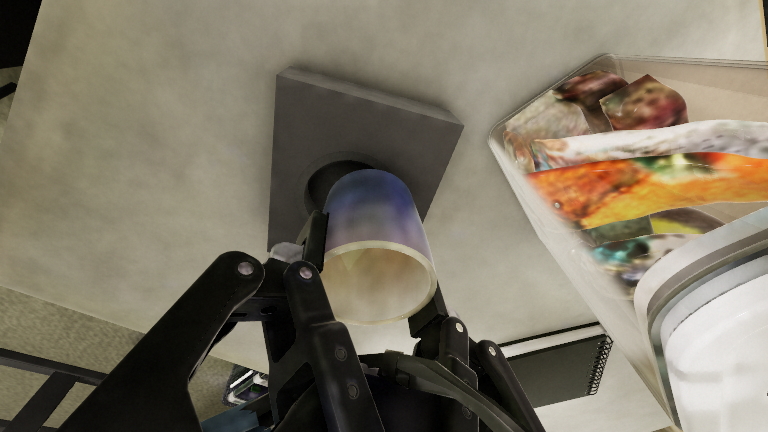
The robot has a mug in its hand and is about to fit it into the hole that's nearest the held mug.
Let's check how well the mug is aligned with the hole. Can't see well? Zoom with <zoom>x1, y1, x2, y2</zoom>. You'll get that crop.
<zoom>260, 90, 520, 350</zoom>
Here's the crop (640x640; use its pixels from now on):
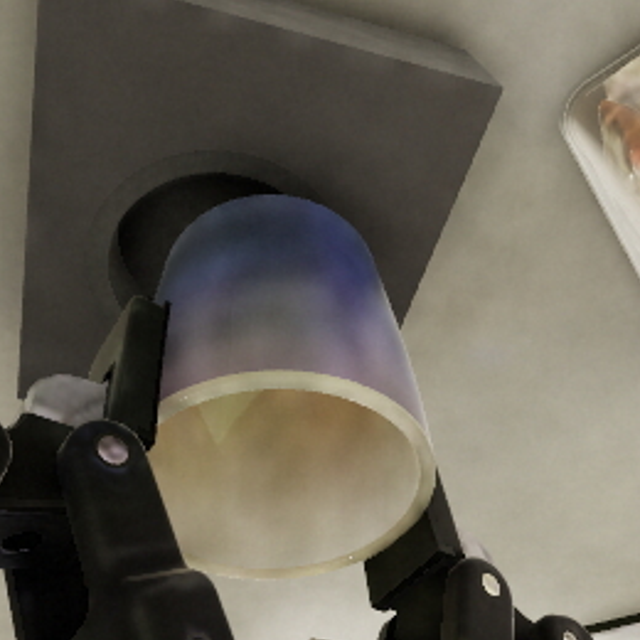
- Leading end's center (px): (270, 282)
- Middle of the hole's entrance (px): (218, 274)
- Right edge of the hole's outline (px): (326, 274)
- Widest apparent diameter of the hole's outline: 219 px
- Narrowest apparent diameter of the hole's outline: 184 px
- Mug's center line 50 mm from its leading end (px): (273, 427)
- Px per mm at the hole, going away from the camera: 3.1
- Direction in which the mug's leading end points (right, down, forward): [-0.05, -0.63, 0.78]
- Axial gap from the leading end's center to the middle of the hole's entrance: 8.5 mm
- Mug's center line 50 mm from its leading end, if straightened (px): (278, 416)
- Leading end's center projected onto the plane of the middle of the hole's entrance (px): (269, 265)
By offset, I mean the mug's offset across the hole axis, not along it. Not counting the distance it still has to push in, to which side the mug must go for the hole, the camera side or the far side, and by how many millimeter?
To the far side, 2.9 mm.
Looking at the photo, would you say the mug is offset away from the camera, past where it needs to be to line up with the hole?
No
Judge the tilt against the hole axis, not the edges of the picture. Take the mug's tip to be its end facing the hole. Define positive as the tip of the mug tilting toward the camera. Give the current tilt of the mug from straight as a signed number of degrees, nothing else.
3.8
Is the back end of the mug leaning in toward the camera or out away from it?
away
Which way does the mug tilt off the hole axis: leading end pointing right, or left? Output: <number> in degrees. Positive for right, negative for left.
1.0
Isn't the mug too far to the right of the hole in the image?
Yes
